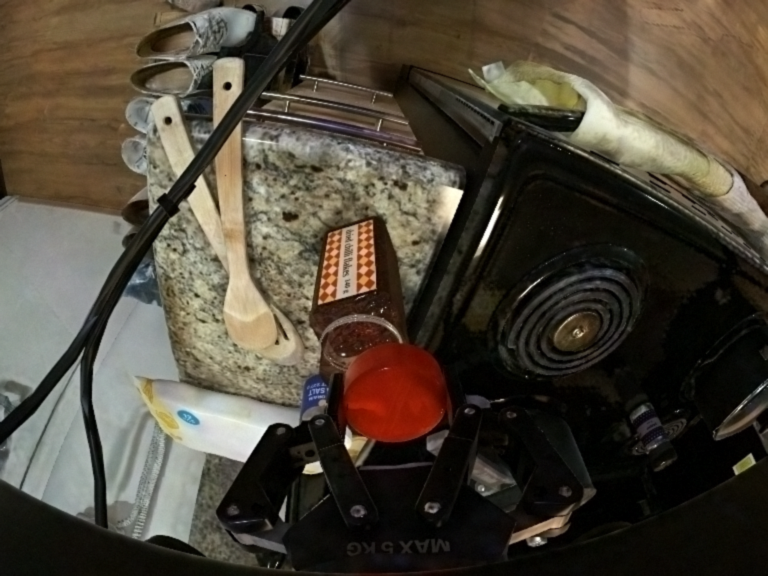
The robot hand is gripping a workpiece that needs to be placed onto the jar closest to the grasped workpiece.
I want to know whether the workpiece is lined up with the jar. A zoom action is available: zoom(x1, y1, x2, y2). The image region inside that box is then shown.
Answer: zoom(280, 230, 530, 480)
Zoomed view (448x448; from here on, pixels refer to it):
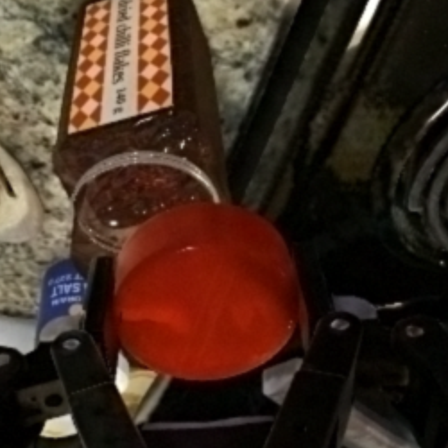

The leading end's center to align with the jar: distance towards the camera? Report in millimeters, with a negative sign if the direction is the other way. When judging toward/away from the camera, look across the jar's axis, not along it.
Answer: -4.2

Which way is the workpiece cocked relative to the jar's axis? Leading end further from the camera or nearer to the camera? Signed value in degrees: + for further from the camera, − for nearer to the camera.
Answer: 16.2

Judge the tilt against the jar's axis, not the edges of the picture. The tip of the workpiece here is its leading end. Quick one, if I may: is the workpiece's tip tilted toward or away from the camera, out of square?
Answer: Away

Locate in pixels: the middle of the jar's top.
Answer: (144, 257)

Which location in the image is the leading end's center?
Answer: (203, 275)

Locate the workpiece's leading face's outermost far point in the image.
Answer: (203, 339)

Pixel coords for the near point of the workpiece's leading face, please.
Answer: (203, 200)

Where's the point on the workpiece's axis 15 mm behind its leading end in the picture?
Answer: (205, 304)

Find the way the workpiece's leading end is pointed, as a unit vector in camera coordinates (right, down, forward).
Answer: [-0.02, -0.37, 0.93]

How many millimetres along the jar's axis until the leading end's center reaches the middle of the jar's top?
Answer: 11.6 mm

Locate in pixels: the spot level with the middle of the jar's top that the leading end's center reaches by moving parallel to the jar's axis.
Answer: (201, 247)

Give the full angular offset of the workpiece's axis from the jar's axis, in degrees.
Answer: 16.3°
